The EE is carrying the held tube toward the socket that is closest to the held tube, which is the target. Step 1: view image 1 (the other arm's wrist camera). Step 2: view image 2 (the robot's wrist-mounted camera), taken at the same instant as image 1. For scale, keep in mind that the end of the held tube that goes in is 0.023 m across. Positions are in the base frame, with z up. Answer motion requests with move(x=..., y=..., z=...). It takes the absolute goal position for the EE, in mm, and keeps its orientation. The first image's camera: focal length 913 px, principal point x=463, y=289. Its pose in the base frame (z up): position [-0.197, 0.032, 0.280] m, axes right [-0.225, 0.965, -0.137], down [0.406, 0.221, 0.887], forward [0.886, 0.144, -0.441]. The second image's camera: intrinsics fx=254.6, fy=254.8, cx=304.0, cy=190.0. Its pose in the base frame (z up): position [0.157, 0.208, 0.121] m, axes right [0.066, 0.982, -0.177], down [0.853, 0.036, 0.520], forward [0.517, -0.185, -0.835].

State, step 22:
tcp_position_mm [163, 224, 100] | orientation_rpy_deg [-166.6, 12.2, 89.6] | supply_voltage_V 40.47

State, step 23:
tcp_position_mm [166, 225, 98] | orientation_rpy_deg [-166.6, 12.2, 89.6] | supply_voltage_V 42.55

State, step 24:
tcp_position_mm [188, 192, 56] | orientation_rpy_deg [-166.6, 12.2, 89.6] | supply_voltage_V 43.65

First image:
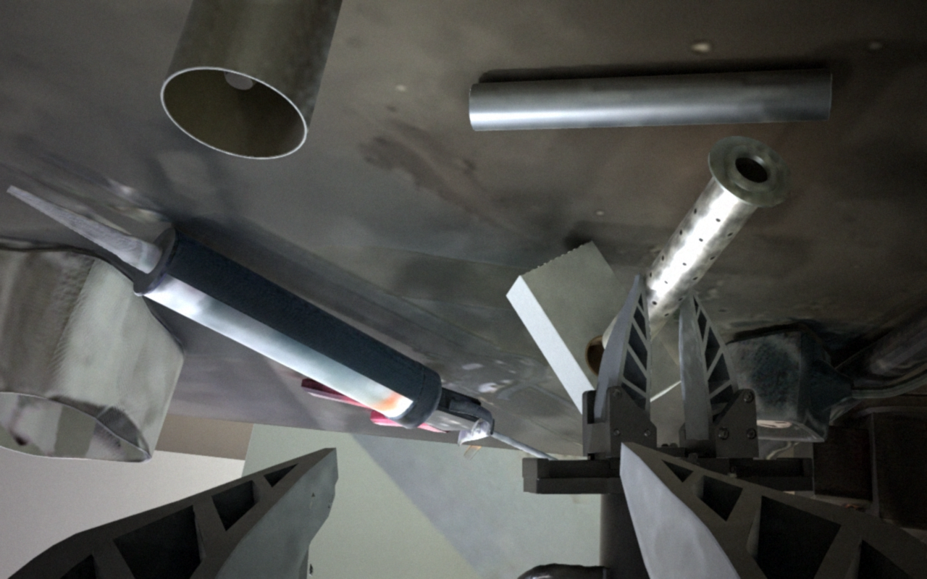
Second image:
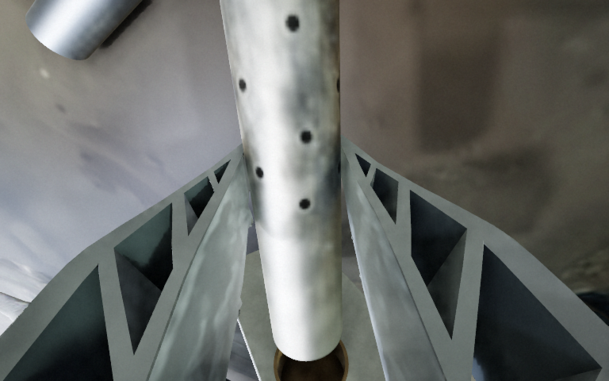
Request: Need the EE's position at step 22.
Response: [163, 224, 100]

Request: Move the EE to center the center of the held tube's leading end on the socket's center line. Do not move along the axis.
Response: move(x=188, y=192, z=56)
